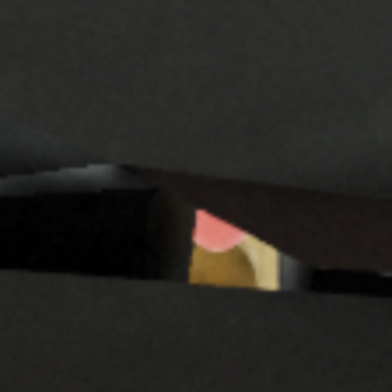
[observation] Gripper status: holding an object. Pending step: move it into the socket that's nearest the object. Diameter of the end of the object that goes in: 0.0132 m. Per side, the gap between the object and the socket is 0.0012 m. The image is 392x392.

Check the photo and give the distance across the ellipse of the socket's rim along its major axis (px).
90

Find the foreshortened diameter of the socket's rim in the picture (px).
80

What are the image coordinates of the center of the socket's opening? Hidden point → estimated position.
[221, 274]

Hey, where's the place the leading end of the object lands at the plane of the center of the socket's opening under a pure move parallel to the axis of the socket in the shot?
[212, 244]

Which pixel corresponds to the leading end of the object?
[217, 219]

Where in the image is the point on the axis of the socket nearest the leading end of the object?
[227, 252]

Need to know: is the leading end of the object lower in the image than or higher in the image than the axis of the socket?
higher

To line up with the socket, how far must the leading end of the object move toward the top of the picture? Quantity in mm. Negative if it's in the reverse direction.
-5.2

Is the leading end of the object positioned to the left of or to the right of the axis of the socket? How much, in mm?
1.7 mm left

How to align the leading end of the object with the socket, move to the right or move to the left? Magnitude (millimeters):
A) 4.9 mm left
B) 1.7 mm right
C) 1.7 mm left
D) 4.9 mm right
B

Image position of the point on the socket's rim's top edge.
[220, 229]
